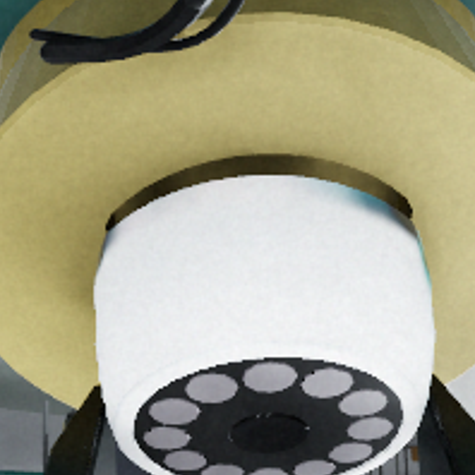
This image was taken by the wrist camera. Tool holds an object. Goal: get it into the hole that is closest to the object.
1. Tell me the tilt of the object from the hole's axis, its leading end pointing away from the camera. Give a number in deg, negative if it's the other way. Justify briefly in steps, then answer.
Leading end at (261, 317)
20 mm back along its center line: (266, 395)
If it were straight, that would be at (267, 395)
The difference has a component of 0.0 px away from the camera
At about 2.59 px/mm, that's 0.0 / 2.59 = 0.0 mm
Its back end leans asin(0.0 / 20) = 0° that way
=> 0
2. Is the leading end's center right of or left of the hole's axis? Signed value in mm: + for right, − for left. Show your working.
Leading end at (261, 317), hole at (261, 297)
Gap along the axis ≈ 8.3 mm
Pushed straight in, it lands at (258, 289)
Its miss has a component of 2.2 px left
Scale that way ≈ 4.37 px/mm
Offset = 2.2 / 4.37 = 0.5 mm
=> -0.5
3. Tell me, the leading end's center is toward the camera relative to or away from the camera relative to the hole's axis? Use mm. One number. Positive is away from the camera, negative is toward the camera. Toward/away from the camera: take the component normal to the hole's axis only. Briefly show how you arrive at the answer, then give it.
Leading end at (261, 317), hole at (261, 297)
Gap along the axis ≈ 8.3 mm
Pushed straight in, it lands at (258, 289)
Its miss has a component of 8.5 px toward the camera
Scale that way ≈ 2.82 px/mm
Offset = 8.5 / 2.82 = 3.0 mm
=> -3.0
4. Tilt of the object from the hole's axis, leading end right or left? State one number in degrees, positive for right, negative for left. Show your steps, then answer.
Leading end at (261, 317)
20 mm back along its center line: (266, 395)
If it were straight, that would be at (267, 395)
The difference has a component of 1.4 px left
At about 4.93 px/mm, that's 1.4 / 4.93 = 0.3 mm
Its back end leans asin(0.3 / 20) = 1° that way, so its leading end points right
=> +1
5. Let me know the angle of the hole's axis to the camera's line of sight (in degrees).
50°
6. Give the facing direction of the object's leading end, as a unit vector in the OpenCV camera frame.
[-0.03, -0.84, 0.54]
